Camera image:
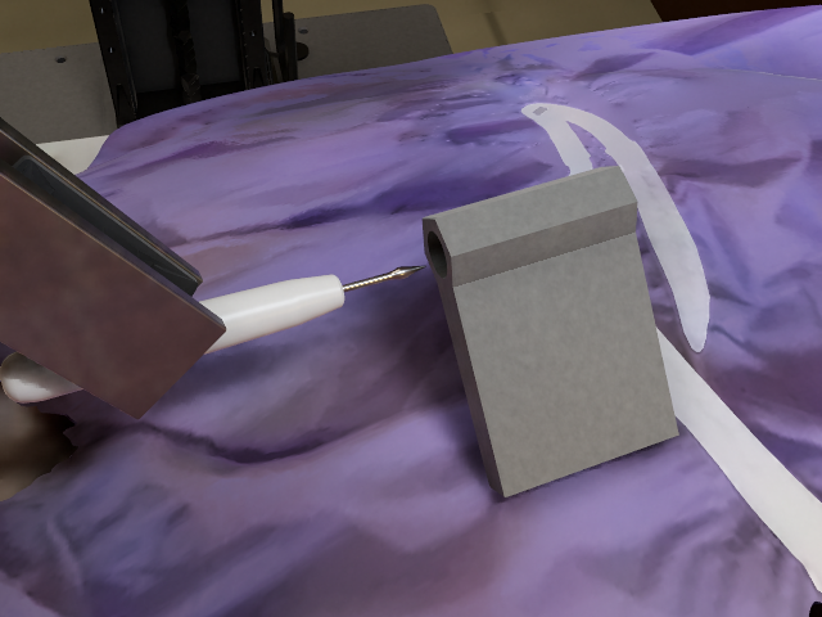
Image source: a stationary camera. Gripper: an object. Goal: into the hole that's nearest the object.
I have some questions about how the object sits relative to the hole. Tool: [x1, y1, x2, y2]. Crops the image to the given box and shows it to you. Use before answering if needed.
[290, 160, 510, 380]
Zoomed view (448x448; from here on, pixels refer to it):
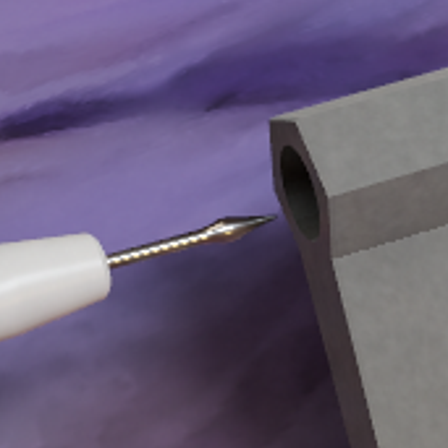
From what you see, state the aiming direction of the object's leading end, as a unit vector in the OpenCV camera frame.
[0.92, -0.26, 0.28]
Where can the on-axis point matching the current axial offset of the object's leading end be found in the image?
(273, 200)
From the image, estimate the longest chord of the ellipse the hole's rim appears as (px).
101 px
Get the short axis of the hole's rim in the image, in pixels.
29 px
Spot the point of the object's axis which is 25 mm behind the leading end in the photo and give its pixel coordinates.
(50, 278)
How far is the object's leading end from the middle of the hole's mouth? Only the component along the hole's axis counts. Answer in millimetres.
3.0 mm
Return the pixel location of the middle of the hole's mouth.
(299, 193)
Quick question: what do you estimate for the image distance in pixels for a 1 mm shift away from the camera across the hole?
2.8
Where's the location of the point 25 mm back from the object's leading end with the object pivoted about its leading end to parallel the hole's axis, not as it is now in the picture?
(50, 282)
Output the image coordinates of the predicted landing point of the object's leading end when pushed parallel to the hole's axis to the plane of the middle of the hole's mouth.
(302, 208)
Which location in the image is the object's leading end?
(276, 216)
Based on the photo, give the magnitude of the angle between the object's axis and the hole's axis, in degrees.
2 deg
